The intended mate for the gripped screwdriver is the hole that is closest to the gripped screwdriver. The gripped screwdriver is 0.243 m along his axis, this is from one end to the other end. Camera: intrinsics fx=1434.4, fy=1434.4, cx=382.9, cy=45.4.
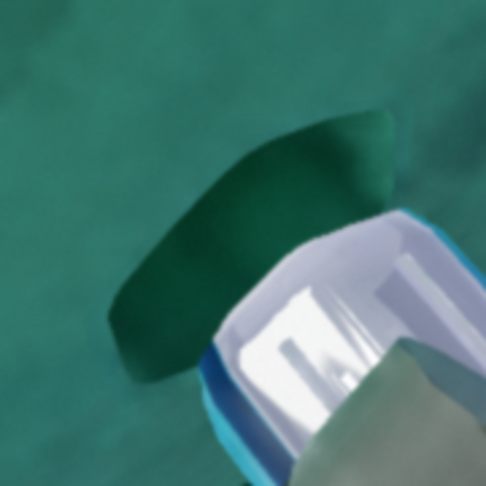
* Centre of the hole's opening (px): (262, 248)
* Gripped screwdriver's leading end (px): (292, 288)
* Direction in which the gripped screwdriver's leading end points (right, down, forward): [-0.63, -0.67, 0.40]
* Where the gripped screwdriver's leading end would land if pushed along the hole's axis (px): (258, 250)
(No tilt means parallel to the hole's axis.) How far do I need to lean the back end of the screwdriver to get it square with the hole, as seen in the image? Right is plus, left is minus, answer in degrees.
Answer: 2°
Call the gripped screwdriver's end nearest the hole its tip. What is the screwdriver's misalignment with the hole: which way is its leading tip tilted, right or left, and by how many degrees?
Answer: Right, 2 degrees
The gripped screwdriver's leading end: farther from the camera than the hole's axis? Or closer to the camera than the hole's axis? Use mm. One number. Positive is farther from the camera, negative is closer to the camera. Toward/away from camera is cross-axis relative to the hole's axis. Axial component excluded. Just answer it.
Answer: 0
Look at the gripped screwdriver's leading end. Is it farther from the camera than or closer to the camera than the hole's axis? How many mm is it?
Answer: 0 mm
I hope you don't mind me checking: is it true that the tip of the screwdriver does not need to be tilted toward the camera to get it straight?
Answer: Yes
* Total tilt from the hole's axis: 4 deg
